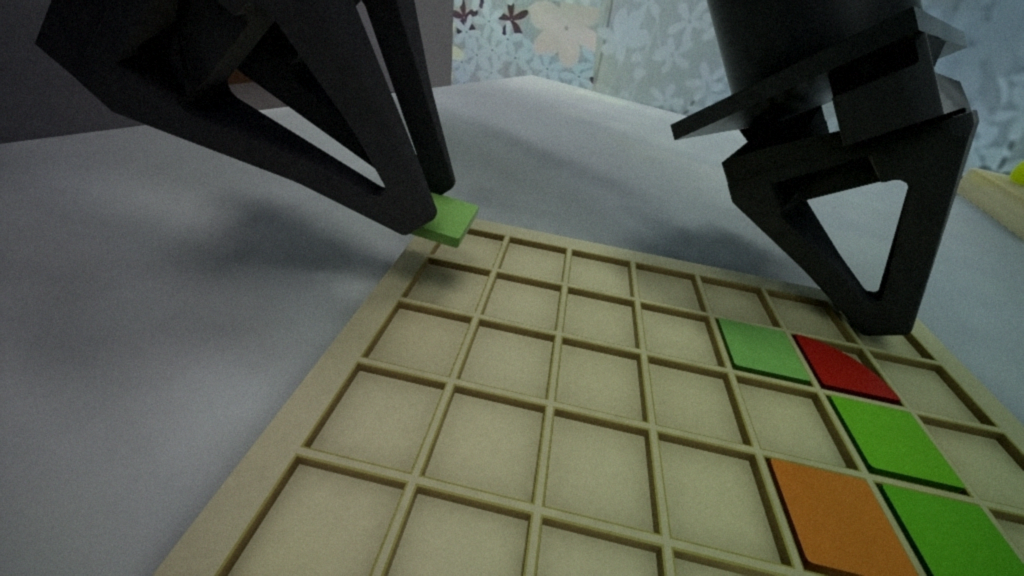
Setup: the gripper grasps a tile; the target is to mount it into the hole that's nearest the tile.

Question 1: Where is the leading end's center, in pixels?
x=433, y=220
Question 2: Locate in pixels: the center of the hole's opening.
x=449, y=282
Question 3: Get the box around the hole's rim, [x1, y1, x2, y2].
[402, 257, 491, 312]
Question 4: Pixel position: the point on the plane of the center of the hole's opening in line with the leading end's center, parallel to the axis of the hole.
x=432, y=275
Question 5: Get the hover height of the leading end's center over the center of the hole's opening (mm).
23
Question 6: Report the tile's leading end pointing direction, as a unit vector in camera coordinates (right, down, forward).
[-0.23, 0.76, 0.60]
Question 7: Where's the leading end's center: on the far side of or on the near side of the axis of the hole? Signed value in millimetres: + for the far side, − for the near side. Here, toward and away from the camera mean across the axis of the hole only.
4
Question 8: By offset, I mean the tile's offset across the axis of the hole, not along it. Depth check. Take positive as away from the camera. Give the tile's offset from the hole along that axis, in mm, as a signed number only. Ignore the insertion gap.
+4
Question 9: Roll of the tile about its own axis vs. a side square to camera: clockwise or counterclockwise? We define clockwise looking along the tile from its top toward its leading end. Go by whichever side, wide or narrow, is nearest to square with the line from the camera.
clockwise
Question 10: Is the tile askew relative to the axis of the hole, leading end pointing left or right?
left
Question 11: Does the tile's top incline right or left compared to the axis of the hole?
right
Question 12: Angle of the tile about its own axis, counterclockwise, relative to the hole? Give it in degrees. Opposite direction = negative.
-1
